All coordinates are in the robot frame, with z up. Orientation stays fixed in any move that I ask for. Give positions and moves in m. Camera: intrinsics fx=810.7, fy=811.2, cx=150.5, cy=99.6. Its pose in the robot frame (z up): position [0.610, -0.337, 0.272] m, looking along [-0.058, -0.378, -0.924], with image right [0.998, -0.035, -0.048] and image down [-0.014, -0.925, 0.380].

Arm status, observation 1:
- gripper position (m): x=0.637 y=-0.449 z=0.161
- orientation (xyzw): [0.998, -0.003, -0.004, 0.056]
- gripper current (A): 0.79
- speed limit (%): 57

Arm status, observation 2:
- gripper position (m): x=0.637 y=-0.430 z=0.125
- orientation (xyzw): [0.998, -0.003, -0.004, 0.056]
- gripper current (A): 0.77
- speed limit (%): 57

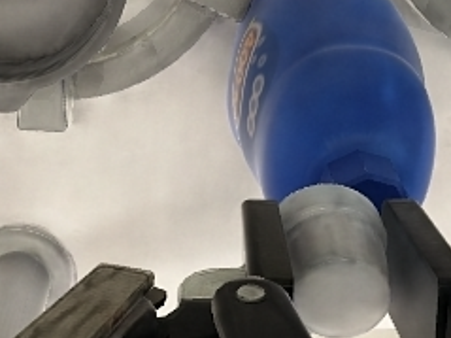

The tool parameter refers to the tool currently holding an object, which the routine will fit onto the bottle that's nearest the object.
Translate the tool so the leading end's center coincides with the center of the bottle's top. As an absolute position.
x=0.647 y=-0.428 z=0.120

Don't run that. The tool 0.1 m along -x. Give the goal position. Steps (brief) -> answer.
Now at x=0.637 y=-0.430 z=0.125
Move by x=-0.100 y=0.000 z=0.000
x: 0.637 - 0.100 = 0.537
y: -0.430 + 0.000 = -0.430
z: 0.125 + 0.000 = 0.125
So: x=0.537 y=-0.430 z=0.125

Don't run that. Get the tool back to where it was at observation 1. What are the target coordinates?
x=0.637 y=-0.449 z=0.161
